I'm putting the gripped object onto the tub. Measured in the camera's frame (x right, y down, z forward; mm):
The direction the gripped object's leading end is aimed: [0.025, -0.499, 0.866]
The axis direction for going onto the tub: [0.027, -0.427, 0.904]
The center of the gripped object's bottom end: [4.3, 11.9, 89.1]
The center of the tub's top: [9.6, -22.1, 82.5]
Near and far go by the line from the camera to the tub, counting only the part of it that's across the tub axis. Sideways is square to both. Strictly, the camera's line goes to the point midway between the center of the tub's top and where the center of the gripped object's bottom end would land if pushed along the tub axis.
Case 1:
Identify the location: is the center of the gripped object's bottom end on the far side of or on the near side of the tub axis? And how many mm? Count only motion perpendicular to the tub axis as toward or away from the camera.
32.4 mm to the far side

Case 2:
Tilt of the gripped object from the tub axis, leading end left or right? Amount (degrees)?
1° right

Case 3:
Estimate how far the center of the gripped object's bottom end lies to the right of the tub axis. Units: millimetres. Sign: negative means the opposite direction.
-10.0

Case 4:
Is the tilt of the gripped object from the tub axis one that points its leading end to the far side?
No
